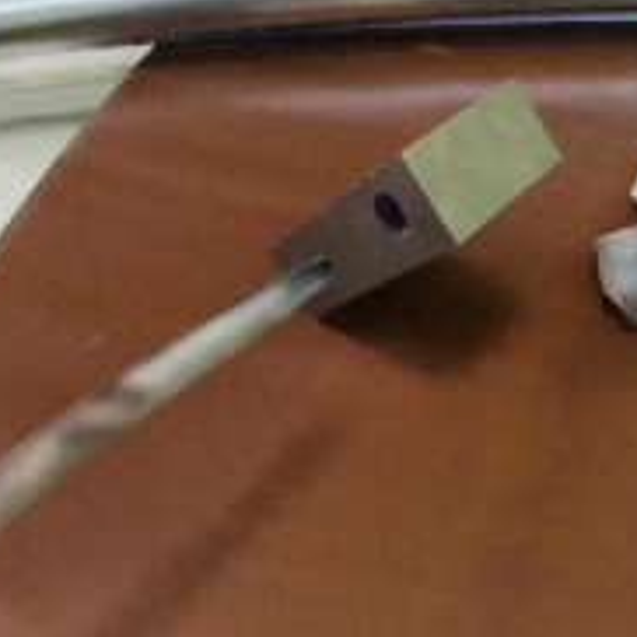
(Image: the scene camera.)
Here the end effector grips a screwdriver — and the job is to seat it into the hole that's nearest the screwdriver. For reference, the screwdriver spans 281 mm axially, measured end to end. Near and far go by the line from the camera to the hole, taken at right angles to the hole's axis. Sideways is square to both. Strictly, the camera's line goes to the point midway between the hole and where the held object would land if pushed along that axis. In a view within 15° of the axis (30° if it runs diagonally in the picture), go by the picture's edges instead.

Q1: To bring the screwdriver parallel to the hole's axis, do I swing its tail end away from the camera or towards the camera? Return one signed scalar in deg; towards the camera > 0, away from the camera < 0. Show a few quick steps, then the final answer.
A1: If it were straight, the screwdriver would be seen about 62° from end-on
It's seen about 58° from end-on
Its tail end leans 62 - 58 = 4° towards the camera, so its leading end points away from the camera
=> -4

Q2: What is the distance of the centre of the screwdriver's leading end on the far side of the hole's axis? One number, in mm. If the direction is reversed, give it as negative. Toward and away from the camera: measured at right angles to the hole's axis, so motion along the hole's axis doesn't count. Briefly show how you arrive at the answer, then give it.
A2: Leading end at (327, 266), hole at (389, 214)
Gap along the axis ≈ 17.5 mm
Pushed straight in, it lands at (402, 207)
Its miss has a component of 14.9 px towards the camera
Scale that way ≈ 3.44 px/mm
Offset = 14.9 / 3.44 = 4.3 mm
=> -4.3

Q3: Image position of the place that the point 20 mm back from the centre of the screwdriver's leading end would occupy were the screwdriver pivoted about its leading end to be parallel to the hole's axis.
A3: (232, 347)

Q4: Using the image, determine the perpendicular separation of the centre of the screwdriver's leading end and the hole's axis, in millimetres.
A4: 4.3
